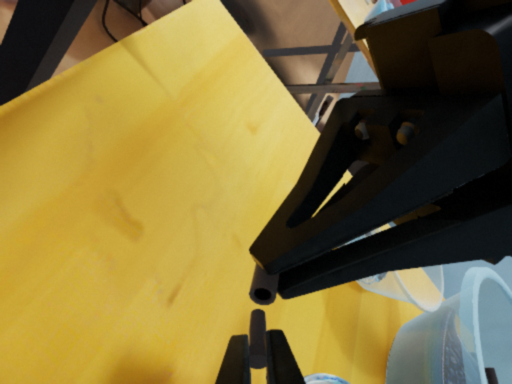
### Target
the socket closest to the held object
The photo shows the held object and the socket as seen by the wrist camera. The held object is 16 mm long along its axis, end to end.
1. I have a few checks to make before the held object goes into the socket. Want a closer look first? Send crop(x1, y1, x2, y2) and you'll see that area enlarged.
crop(200, 264, 320, 384)
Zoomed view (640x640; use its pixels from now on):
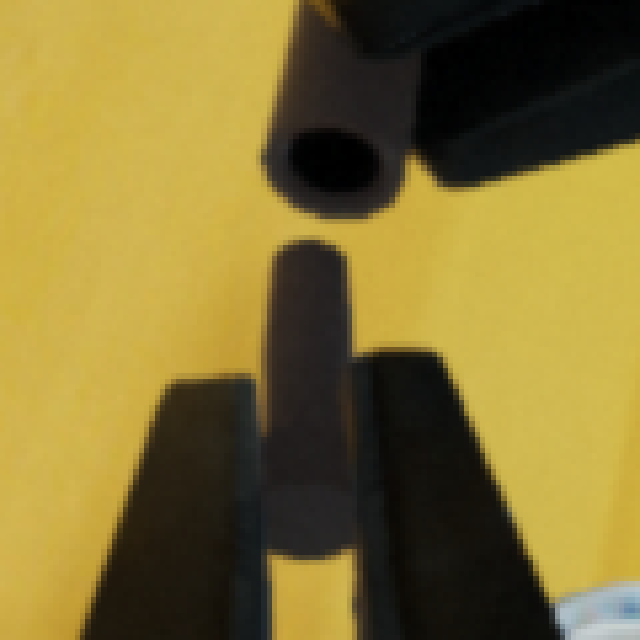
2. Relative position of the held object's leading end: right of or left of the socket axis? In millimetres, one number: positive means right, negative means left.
-0.2
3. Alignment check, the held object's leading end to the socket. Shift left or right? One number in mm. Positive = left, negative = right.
-0.2
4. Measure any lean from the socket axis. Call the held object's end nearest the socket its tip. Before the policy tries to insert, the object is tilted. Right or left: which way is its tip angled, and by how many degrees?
Left, 9 degrees
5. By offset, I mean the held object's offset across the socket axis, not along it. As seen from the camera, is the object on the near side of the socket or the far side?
far
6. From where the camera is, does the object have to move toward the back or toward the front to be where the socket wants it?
front
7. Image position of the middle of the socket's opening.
[333, 169]
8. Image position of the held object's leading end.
[309, 265]
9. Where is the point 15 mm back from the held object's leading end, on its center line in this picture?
[306, 504]
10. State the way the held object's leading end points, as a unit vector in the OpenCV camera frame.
[0.01, -0.52, 0.86]
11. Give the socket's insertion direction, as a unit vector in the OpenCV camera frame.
[0.18, -0.49, 0.86]
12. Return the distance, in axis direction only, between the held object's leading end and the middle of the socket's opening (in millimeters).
3.3 mm
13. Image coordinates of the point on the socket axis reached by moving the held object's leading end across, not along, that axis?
[324, 211]
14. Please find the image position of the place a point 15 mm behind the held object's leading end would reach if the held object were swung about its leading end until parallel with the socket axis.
[259, 495]
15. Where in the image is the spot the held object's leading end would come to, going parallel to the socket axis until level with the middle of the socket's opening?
[318, 222]
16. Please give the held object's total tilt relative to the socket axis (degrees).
9 deg
